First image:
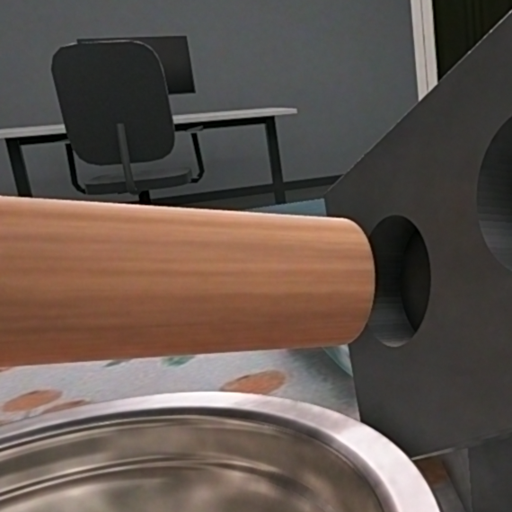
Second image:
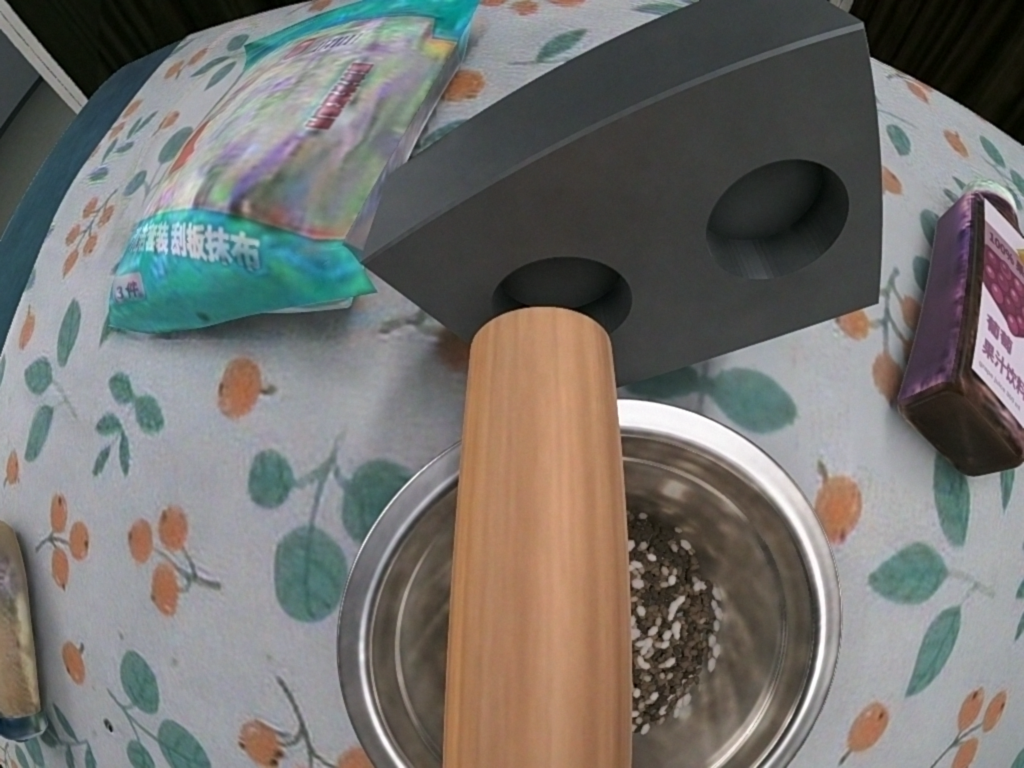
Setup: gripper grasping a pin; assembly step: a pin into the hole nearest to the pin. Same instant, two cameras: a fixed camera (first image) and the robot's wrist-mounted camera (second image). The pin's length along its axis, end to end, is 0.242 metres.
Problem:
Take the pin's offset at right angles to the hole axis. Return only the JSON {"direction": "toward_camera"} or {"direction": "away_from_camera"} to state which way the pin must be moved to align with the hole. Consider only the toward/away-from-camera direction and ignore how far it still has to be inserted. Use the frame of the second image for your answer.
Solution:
{"direction": "toward_camera"}
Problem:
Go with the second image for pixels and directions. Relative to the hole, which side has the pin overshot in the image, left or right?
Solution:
Left
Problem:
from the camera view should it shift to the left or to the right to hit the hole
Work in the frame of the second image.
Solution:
to the right
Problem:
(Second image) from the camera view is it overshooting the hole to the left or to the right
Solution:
to the left
